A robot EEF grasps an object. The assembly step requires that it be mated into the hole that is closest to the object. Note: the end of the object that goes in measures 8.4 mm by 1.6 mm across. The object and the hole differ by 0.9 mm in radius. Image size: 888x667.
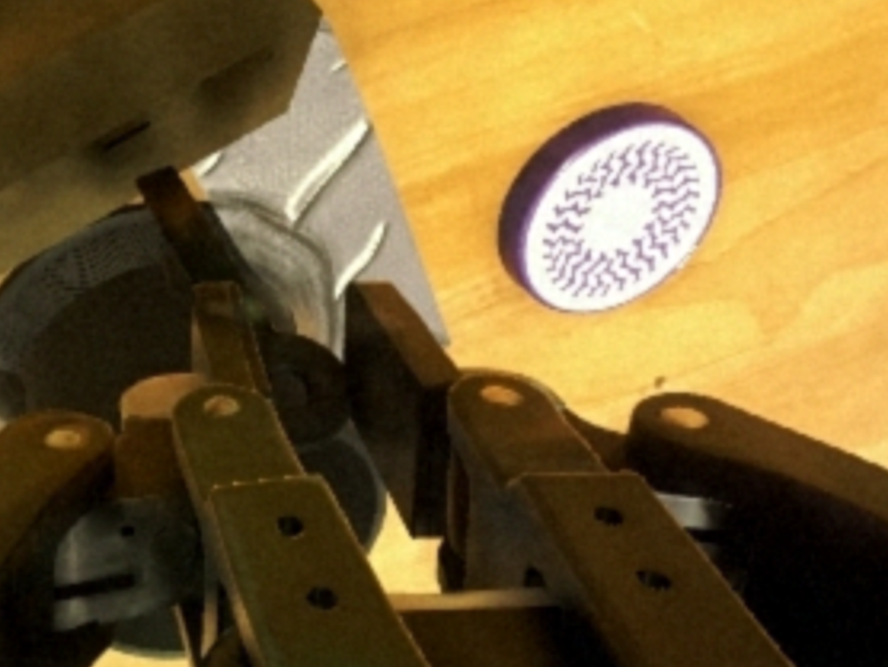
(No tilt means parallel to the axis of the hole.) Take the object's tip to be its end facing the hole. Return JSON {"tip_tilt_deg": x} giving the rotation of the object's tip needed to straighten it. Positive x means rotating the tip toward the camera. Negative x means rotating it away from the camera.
{"tip_tilt_deg": 12}
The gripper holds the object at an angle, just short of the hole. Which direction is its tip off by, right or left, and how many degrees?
Right, 2 degrees
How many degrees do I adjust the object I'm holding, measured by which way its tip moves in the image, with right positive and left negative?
-2°
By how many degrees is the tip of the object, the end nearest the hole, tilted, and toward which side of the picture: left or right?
2° to the right
